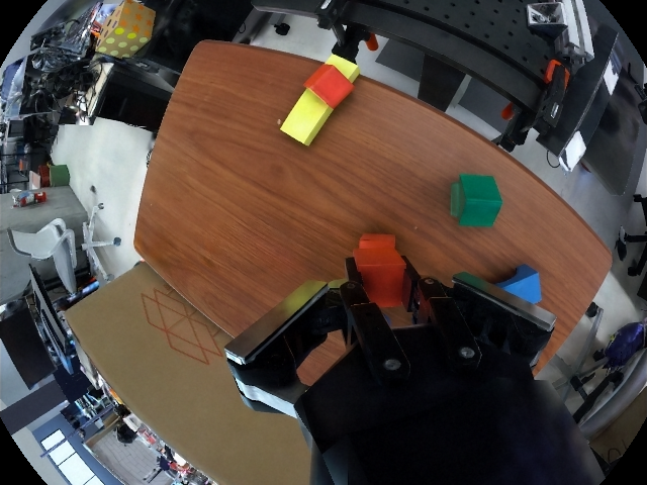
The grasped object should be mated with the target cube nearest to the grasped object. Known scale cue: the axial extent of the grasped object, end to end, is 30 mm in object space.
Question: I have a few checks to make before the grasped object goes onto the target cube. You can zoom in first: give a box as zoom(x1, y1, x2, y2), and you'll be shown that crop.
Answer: zoom(320, 190, 430, 300)
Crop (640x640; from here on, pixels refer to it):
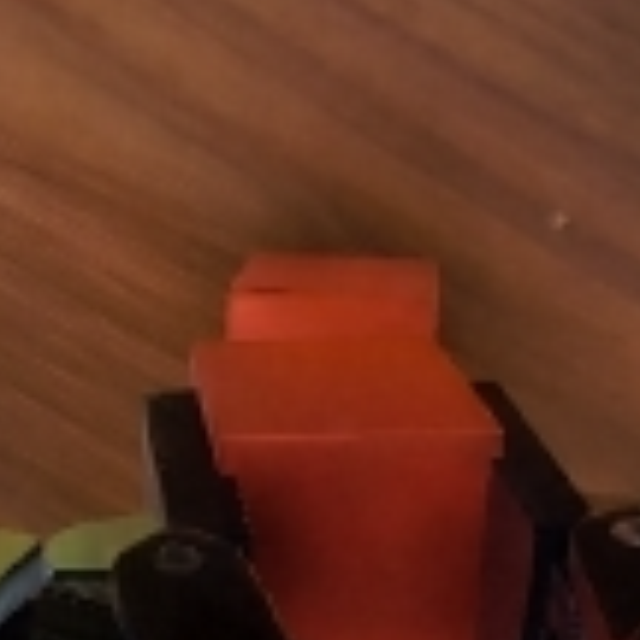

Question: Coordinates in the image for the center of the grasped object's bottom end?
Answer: x=307, y=449

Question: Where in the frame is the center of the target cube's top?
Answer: x=328, y=396

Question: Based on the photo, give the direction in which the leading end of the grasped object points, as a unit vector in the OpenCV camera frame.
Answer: [0.01, -0.29, 0.96]

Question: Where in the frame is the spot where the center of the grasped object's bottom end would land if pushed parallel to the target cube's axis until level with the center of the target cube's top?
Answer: x=326, y=391

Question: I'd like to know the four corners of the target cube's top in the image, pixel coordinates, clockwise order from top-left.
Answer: x=226, y=287, x=437, y=295, x=426, y=503, x=223, y=491

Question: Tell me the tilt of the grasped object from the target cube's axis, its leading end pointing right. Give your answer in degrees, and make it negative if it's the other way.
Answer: -16

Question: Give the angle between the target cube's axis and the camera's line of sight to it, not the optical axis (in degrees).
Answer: 15

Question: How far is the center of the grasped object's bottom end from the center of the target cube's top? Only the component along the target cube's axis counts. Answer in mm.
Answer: Hard to tell from this far: probably 21 to 43 mm. A closer look would help.
